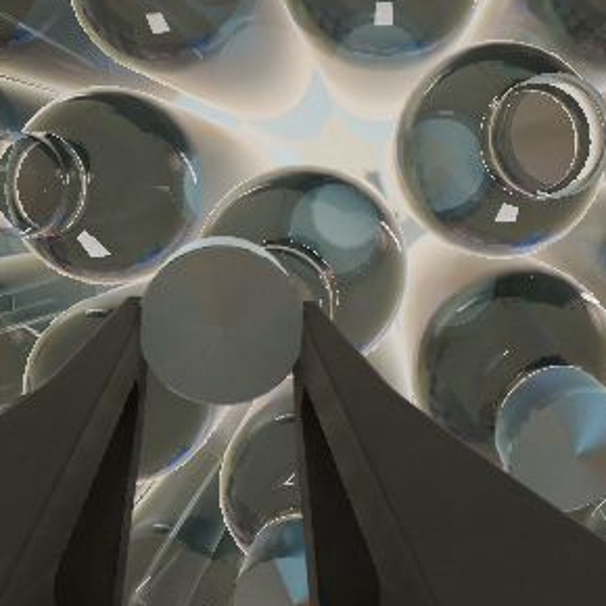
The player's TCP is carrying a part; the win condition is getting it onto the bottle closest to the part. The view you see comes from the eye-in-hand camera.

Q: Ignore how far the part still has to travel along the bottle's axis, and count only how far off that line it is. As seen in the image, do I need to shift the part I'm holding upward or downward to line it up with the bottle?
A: downward
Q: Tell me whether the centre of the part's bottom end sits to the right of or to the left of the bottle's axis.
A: Left
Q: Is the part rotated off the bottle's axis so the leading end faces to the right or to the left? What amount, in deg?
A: 13.5° left
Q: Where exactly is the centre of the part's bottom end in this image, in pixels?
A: (221, 308)
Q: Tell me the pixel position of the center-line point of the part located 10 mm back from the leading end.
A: (221, 319)
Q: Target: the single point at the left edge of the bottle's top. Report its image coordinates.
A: (205, 310)
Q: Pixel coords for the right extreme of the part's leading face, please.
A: (295, 307)
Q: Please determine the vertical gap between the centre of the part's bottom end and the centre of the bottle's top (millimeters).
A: 6.3
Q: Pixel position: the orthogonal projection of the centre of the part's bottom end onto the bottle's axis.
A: (259, 320)
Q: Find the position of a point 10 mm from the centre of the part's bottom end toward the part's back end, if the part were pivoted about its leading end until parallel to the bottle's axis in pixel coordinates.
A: (208, 319)
